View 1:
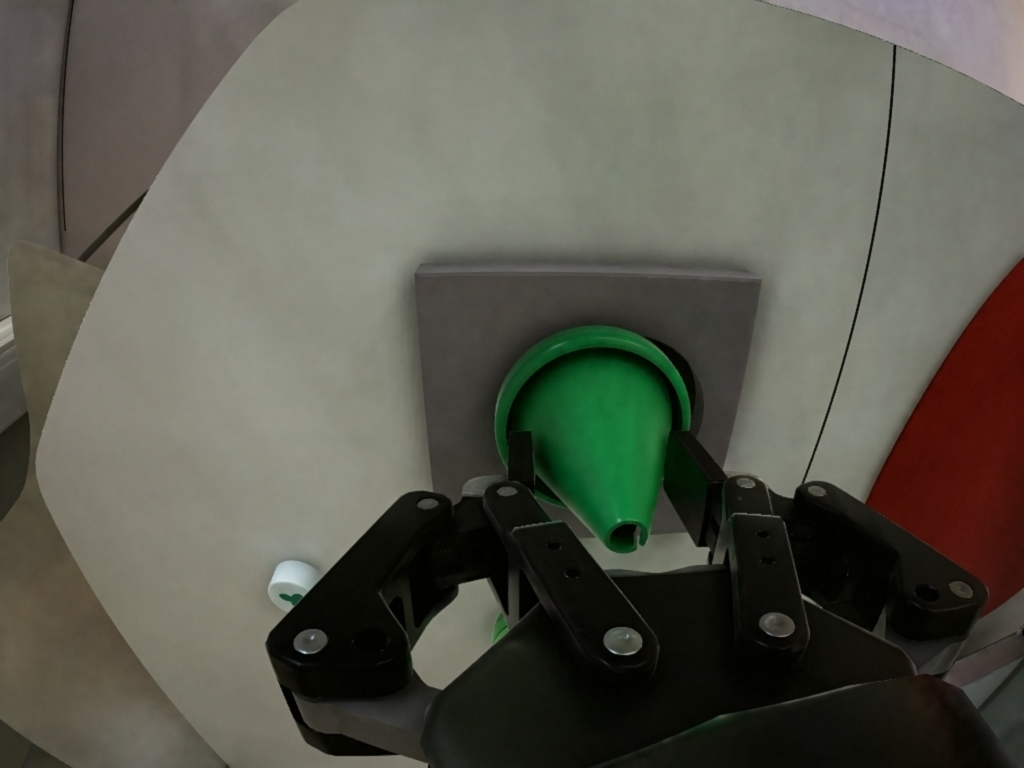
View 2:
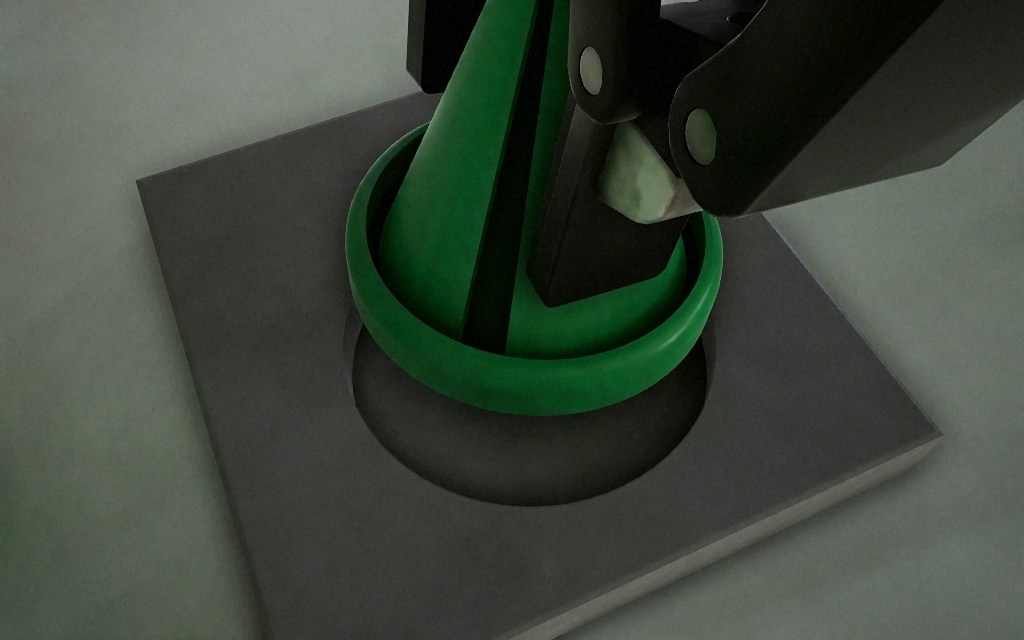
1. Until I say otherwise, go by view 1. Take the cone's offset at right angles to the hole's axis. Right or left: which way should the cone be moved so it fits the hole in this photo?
right
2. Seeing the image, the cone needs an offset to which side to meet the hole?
The right
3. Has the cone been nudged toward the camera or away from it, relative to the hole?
Toward it
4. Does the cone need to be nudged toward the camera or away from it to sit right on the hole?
Away from it
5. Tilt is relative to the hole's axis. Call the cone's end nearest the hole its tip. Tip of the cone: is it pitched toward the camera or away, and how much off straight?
Away, 4°
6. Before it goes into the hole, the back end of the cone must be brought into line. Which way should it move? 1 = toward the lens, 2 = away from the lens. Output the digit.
2
